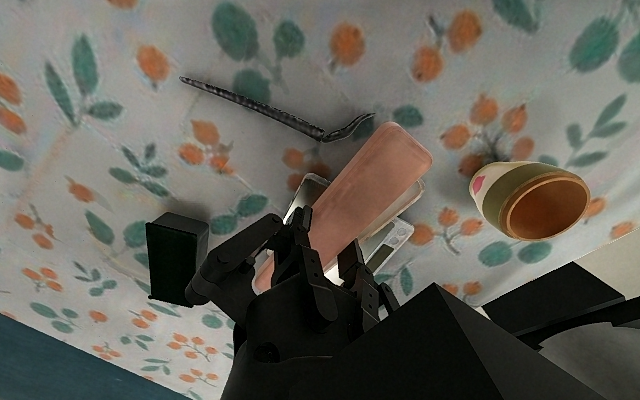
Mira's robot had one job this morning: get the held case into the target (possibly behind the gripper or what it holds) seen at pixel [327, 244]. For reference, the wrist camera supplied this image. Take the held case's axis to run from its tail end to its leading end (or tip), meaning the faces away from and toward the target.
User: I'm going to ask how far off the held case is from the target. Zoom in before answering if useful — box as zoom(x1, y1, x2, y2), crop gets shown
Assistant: zoom(140, 0, 500, 360)
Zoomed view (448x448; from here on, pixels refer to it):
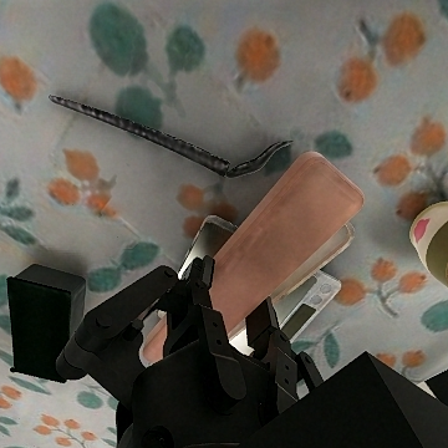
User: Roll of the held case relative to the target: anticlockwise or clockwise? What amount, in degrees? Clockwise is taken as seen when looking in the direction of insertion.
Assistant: 5° anticlockwise
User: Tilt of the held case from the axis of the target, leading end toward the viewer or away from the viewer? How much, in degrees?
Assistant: 2° toward
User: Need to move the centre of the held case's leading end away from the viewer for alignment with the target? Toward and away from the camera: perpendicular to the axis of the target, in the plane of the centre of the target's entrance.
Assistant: yes
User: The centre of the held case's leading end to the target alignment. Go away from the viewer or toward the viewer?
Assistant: away
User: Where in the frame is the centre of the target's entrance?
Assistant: [233, 303]
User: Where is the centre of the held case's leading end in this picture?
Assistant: [232, 279]
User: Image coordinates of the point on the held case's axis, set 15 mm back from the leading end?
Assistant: [232, 291]
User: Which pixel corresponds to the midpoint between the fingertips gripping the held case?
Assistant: [230, 288]
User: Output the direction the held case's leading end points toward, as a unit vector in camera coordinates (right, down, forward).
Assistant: [0.06, -0.47, 0.88]
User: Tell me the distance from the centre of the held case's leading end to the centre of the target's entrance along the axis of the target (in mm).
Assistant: 4.4
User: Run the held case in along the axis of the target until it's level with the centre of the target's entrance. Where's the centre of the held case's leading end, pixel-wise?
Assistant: [232, 276]
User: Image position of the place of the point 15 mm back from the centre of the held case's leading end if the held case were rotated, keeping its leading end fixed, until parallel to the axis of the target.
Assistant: [232, 291]
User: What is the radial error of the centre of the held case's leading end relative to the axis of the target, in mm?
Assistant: 25.8
